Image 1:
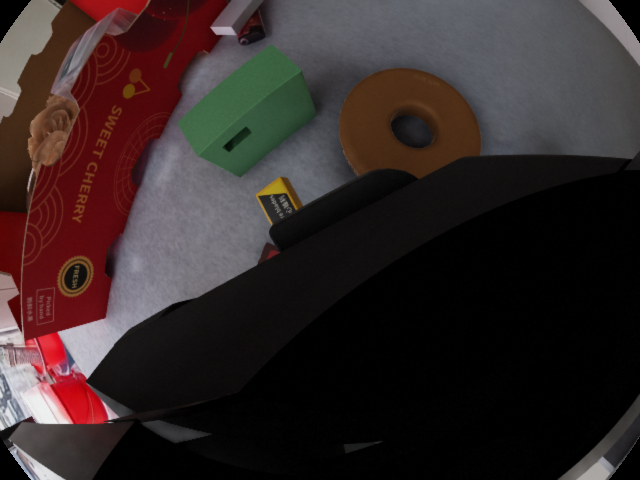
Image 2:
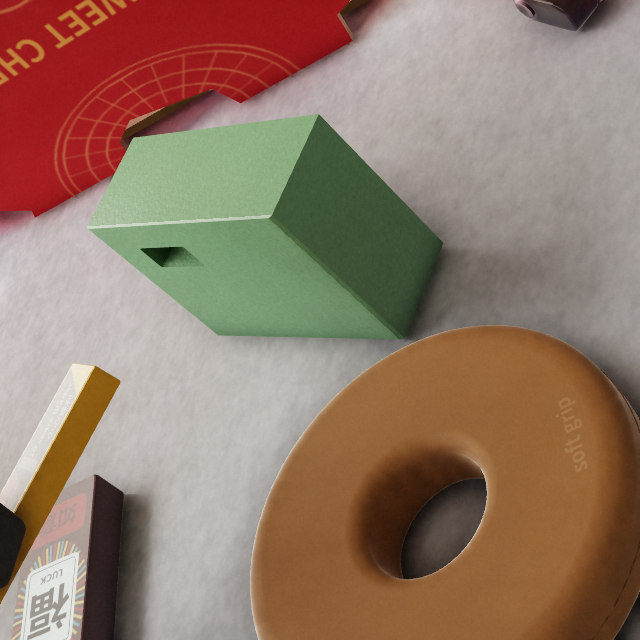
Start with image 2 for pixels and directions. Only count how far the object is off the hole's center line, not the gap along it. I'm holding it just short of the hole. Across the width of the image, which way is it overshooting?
To the left.
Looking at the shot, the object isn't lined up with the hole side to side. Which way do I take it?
Right
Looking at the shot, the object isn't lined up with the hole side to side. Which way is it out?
Left
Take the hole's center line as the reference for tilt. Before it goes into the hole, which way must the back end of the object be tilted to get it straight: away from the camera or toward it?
The back end must be tilted 9° toward the camera.
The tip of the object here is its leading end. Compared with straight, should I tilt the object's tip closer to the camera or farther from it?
Farther from the camera.
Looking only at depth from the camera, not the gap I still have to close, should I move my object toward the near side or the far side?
Toward the far side.
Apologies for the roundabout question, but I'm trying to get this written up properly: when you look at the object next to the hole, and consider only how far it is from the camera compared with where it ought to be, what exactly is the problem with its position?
It's too close to the camera
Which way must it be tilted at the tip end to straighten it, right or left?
left
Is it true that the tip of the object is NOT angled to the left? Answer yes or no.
yes
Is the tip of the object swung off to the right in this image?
Yes.
